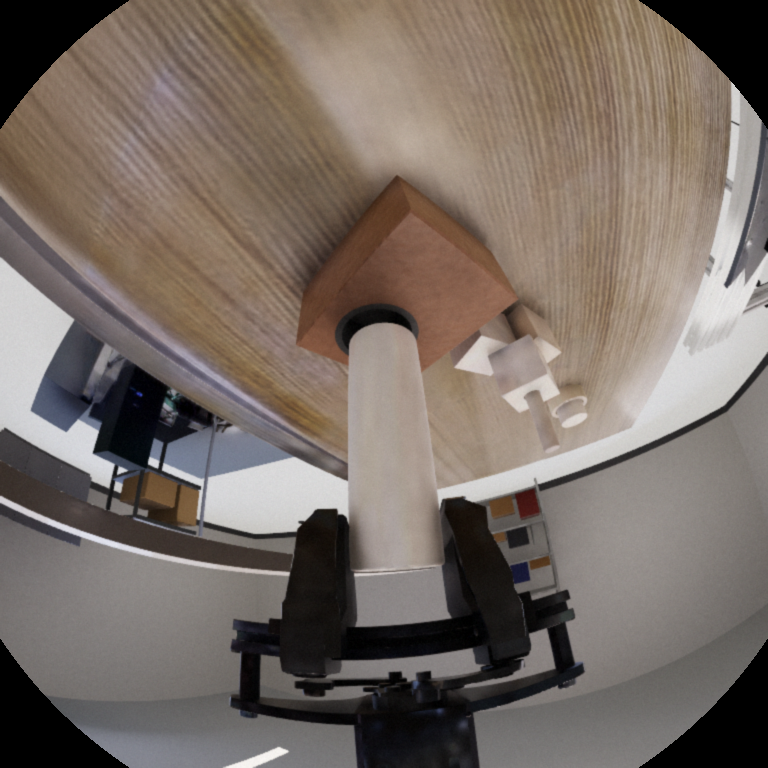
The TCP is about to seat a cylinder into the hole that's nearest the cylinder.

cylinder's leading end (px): (382, 346)
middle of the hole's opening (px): (377, 335)
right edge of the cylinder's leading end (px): (416, 344)
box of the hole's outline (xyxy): [341, 309, 412, 357]
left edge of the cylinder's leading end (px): (349, 349)
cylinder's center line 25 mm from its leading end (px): (386, 394)
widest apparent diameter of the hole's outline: 70 px
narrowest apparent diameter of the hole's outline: 49 px
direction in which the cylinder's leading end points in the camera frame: [-0.06, -0.82, 0.57]
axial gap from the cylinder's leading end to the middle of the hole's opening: 7.7 mm
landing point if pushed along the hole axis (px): (381, 334)

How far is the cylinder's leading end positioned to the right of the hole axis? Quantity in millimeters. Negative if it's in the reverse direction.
+2.1

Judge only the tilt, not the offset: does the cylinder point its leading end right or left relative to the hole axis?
right

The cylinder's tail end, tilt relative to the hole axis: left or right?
left
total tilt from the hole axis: 2°
